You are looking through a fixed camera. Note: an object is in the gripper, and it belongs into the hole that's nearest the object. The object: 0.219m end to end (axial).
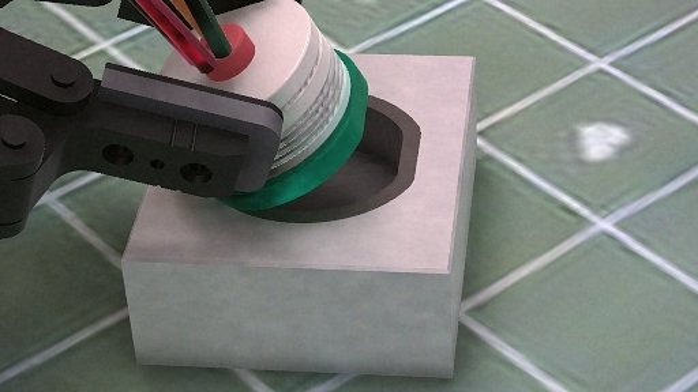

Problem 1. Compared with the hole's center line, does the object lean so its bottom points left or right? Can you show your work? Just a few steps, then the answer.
Bottom at [288, 137]
30 mm back along its center line: [219, 44]
If it were straight, that would be at [278, 20]
The difference has a component of 61.0 px left
At about 4.8 px/mm, that's 61.0 / 4.8 = 12.7 mm
Its back end leans asin(12.7 / 30) = 25° that way, so its bottom points right
Final answer: Right

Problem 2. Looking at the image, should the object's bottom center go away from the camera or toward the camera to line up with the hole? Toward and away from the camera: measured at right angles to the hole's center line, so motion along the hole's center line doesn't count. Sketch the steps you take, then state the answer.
Bottom at [288, 137], hole at [312, 152]
Gap along the axis ≈ 8.7 mm
Pushed straight in, it lands at [290, 169]
Its miss has a component of 14.9 px toward the camera
Scale that way ≈ 2.63 px/mm
Offset = 14.9 / 2.63 = 5.7 mm
Final answer: Away

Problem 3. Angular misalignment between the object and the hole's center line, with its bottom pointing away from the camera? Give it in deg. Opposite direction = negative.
7

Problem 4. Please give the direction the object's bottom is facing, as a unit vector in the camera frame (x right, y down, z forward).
[0.46, 0.62, 0.64]

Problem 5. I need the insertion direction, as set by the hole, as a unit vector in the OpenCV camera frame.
[0.05, 0.80, 0.60]

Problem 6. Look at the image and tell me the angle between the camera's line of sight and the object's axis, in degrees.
53 deg
